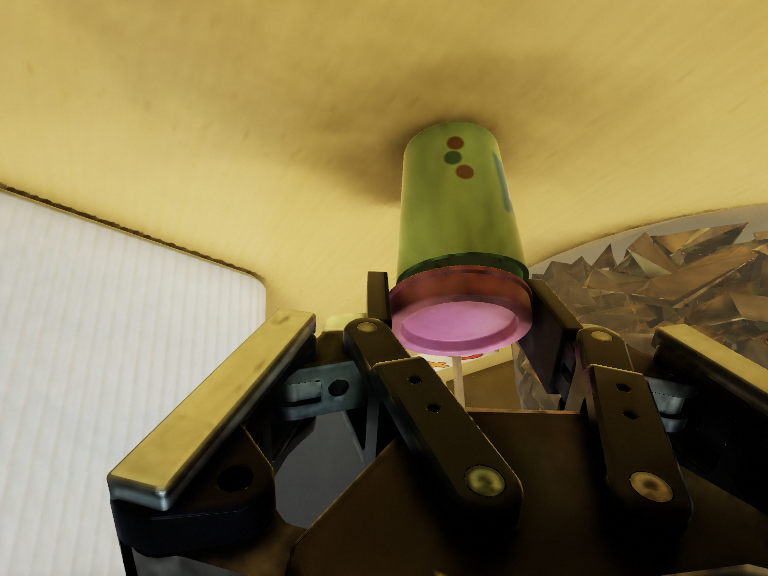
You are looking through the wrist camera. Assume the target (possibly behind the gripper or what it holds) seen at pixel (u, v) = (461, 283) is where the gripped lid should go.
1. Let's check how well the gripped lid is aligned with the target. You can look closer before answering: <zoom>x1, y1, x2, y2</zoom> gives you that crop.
<zoom>300, 220, 540, 460</zoom>
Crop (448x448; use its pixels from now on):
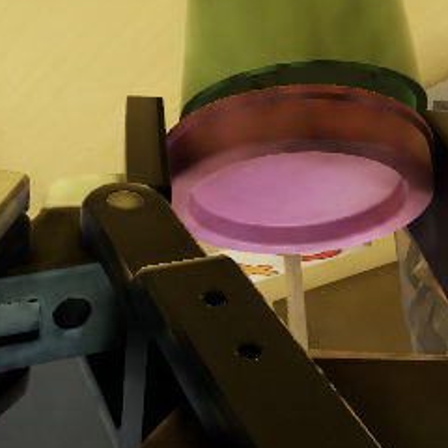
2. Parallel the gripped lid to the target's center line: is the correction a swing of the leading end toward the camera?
Yes
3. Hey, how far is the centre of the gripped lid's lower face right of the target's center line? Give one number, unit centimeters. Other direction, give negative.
-0.2
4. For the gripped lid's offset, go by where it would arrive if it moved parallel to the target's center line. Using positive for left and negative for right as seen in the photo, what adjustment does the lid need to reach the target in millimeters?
-2 mm
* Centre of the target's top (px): (301, 118)
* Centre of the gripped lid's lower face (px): (292, 157)
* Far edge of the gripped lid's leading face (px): (297, 213)
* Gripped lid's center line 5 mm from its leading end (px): (294, 182)
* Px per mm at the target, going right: 5.5
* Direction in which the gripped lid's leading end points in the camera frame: [0.00, -0.87, 0.50]
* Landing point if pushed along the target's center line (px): (289, 119)
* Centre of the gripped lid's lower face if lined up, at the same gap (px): (305, 157)
